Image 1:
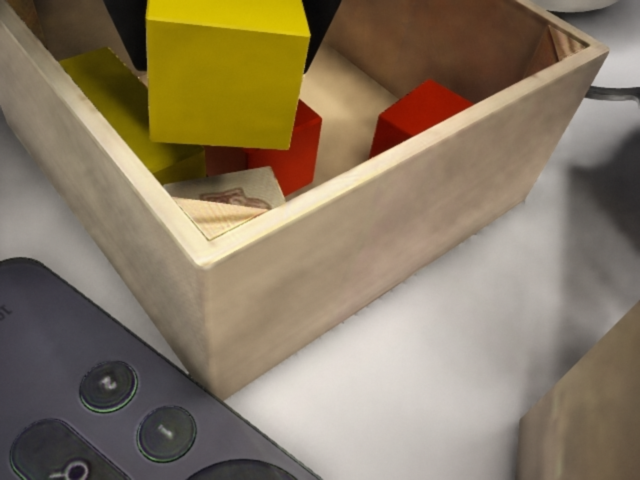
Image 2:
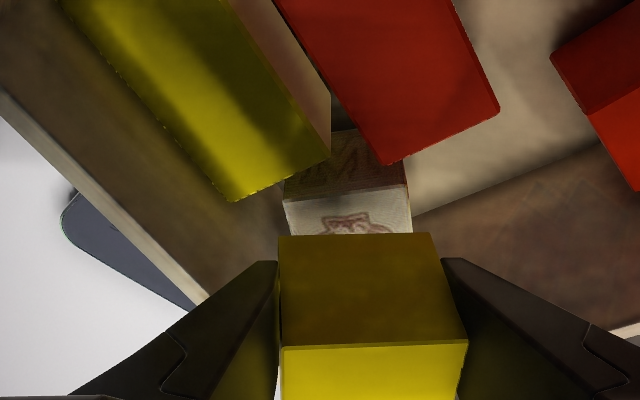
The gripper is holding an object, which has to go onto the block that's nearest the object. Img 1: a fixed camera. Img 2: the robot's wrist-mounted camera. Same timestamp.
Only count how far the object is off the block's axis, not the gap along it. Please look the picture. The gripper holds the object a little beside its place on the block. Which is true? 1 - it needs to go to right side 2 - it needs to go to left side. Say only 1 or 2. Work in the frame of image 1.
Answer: 1
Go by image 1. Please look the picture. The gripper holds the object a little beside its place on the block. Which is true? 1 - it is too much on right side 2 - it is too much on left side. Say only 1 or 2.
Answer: 2
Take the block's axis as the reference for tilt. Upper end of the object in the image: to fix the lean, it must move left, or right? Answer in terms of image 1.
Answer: left
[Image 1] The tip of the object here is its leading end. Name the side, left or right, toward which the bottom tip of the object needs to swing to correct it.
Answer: right
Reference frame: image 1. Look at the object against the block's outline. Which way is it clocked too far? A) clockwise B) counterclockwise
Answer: A
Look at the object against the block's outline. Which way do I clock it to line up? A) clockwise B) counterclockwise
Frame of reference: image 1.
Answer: B
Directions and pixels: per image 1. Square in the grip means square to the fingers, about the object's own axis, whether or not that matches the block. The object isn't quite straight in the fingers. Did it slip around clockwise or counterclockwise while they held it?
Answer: It slipped around clockwise, 2 degrees.
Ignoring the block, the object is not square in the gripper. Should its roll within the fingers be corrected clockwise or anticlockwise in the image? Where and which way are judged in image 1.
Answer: Anticlockwise
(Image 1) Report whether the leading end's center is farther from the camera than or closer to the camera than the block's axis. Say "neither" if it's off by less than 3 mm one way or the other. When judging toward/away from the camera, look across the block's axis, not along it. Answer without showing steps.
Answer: farther
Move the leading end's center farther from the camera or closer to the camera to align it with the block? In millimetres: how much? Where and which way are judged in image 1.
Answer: closer, 9.9 mm
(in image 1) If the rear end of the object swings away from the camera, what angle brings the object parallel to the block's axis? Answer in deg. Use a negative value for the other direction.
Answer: -4
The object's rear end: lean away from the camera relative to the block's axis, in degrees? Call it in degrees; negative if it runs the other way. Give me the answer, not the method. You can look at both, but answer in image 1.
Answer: 4
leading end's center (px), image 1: (219, 106)
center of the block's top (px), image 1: (231, 213)
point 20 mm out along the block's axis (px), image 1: (230, 154)
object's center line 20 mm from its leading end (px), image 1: (225, 23)
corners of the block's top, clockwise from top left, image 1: (160, 182), (271, 163), (306, 245), (184, 272)
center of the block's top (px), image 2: (352, 239)
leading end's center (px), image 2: (350, 288)
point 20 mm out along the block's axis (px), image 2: (355, 301)
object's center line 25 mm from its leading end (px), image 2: (367, 392)
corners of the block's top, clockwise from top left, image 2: (280, 201), (408, 184), (418, 273), (305, 286)
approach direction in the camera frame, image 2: [0.01, -0.63, 0.78]
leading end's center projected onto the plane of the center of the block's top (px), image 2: (347, 207)
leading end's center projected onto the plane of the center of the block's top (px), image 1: (222, 184)
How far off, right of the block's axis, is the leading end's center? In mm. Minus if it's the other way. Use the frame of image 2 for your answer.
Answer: -1.0
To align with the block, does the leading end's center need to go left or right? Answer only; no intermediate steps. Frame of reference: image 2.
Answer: right
